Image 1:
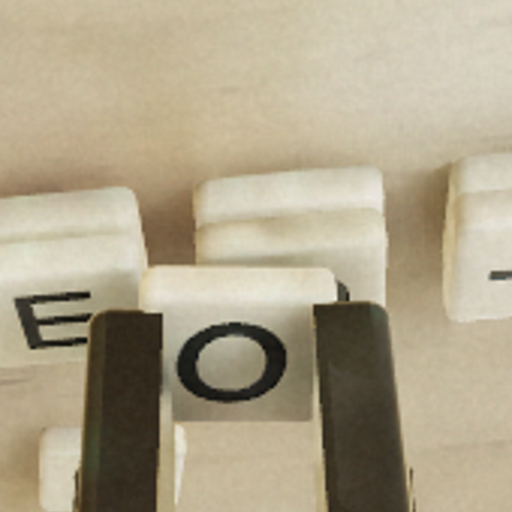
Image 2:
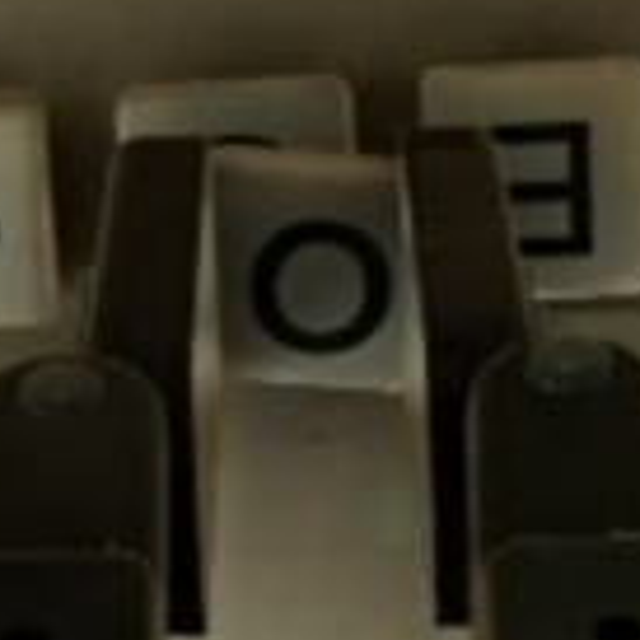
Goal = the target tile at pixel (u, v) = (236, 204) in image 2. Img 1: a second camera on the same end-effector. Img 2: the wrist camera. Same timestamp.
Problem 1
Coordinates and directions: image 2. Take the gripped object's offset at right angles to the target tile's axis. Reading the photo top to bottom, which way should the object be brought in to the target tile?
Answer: Toward the top
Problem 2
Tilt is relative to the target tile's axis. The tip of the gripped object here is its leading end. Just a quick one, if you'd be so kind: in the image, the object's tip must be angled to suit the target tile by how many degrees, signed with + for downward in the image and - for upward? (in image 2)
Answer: +13.5°
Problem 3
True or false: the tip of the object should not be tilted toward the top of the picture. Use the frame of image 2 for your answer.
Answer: True
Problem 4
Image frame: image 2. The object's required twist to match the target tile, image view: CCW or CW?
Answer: CCW
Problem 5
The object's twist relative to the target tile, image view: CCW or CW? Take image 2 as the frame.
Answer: CW
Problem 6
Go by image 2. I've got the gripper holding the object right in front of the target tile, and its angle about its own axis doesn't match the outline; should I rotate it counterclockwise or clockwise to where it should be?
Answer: Rotate it 8.3° counterclockwise.
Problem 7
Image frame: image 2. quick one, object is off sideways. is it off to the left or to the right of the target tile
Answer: to the right
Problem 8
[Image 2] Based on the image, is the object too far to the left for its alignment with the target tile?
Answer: No
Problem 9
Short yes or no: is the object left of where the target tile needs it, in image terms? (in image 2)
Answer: No
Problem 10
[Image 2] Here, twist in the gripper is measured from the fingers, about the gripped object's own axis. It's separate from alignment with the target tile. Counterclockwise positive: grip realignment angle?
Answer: +5.6°
